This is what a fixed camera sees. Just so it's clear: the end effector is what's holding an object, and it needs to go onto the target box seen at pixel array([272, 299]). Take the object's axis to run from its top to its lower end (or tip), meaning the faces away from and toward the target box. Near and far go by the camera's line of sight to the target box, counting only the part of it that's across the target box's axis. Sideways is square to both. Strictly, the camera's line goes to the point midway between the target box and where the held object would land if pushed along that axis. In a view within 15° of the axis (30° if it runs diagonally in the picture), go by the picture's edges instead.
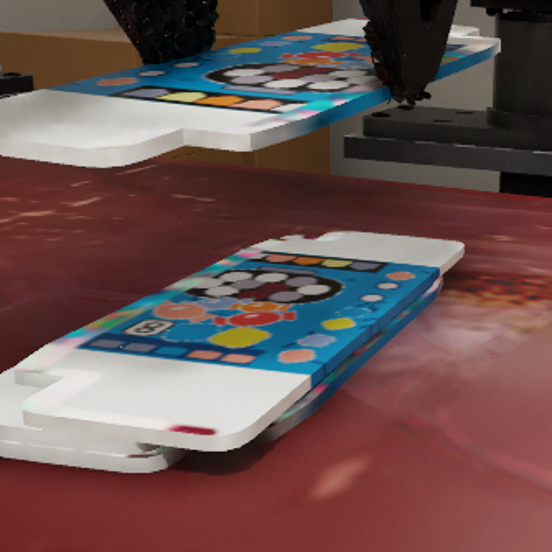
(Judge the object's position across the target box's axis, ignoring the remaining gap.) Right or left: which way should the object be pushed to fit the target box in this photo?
It should be pushed to the left.

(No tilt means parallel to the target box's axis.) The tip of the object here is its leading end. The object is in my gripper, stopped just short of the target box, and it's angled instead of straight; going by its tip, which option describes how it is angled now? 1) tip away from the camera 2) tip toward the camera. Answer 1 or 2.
1

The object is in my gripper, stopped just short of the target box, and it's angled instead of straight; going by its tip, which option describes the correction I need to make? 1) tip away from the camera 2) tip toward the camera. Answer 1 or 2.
2

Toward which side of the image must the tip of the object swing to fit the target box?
Left

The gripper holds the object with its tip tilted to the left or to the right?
The tip is tilted to the right.

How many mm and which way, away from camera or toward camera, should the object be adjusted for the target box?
11.8 mm away from the camera.

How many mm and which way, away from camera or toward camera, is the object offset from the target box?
11.8 mm toward the camera.
